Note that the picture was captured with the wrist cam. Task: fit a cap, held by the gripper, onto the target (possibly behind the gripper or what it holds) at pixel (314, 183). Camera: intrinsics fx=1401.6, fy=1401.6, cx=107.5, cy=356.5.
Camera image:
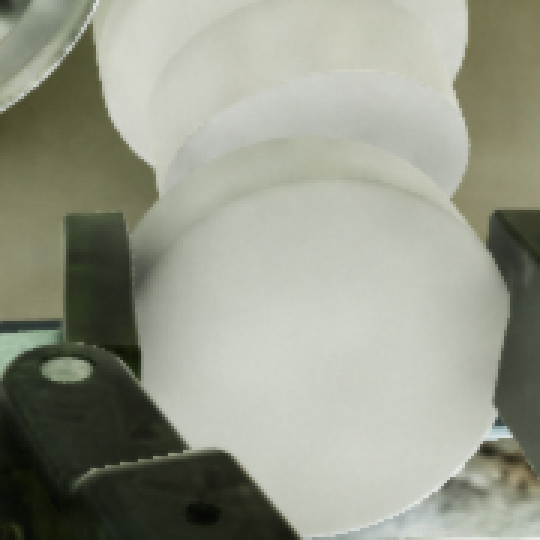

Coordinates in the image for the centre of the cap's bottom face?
(293, 315)
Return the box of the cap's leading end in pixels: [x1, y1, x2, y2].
[105, 134, 478, 475]
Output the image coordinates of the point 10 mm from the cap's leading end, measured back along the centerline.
(307, 351)
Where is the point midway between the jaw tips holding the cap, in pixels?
(298, 278)
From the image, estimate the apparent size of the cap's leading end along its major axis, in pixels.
379
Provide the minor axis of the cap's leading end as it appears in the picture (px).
332
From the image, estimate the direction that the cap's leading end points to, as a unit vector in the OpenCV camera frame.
[-0.05, -0.45, 0.89]
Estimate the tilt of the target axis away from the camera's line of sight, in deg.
51
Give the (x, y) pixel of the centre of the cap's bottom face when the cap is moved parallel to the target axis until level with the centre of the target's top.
(266, 196)
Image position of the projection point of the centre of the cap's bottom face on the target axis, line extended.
(344, 302)
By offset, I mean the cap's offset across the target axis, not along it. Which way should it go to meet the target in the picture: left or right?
Right
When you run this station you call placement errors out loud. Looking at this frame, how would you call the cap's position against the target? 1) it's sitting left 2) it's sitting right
1
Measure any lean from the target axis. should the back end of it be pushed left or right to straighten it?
left
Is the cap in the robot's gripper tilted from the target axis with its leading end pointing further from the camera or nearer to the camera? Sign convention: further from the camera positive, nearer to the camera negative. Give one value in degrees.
29
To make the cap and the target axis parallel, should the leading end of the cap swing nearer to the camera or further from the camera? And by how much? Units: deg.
29° nearer
